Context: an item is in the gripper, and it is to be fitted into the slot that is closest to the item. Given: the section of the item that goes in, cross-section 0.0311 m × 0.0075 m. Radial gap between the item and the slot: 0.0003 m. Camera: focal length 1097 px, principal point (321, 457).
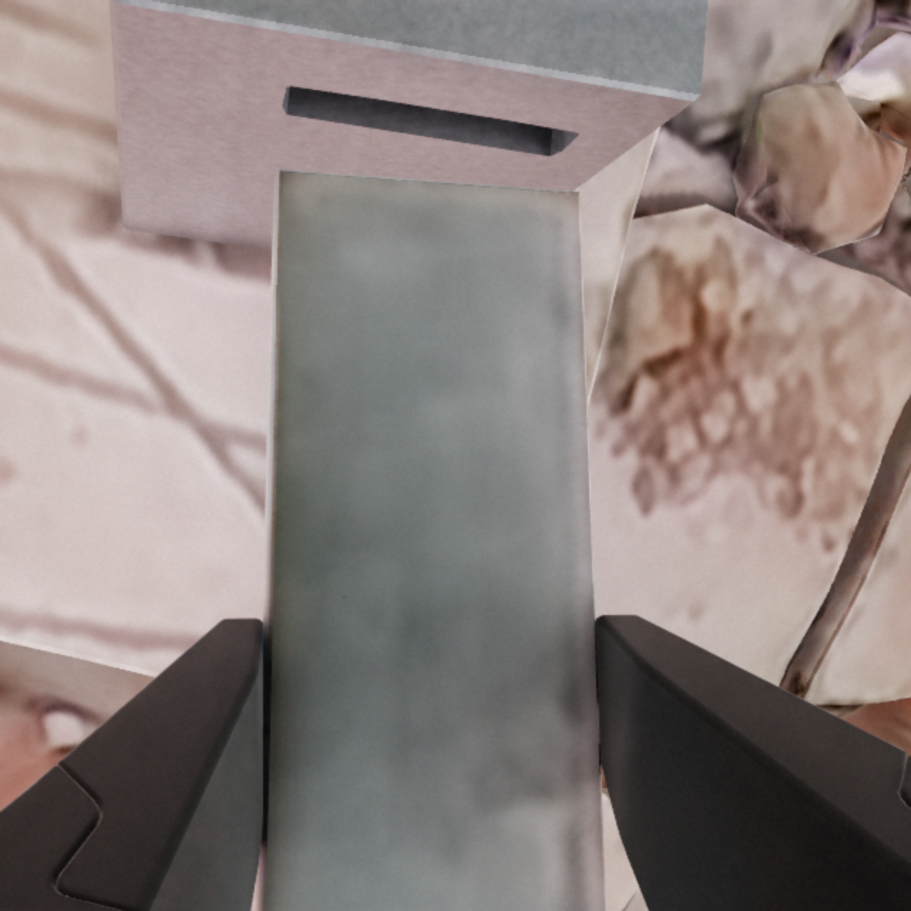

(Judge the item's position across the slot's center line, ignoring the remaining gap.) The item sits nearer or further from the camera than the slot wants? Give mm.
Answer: Nearer, 6.9 mm.

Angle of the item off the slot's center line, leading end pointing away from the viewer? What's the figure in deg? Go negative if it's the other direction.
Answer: 1

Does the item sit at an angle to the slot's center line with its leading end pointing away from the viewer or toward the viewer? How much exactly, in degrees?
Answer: Away, 1°

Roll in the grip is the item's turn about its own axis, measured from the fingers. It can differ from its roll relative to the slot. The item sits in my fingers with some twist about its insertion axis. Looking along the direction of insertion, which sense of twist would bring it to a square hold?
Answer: Counterclockwise

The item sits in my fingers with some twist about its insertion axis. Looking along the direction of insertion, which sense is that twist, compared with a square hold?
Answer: Clockwise

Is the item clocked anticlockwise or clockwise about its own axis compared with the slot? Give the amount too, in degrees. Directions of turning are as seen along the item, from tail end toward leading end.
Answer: Clockwise, 2°

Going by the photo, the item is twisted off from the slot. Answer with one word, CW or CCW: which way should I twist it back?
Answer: CCW

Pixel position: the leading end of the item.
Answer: (424, 187)

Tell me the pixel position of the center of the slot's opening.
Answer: (428, 122)

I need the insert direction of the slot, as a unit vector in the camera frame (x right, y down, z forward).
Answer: [0.10, -0.99, 0.07]

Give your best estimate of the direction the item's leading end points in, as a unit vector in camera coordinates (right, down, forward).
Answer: [0.00, -1.00, 0.08]

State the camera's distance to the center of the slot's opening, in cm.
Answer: 12.4 cm

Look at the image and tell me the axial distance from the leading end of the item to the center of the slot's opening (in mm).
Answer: 9.3 mm

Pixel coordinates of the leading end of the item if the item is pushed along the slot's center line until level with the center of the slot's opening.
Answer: (433, 97)
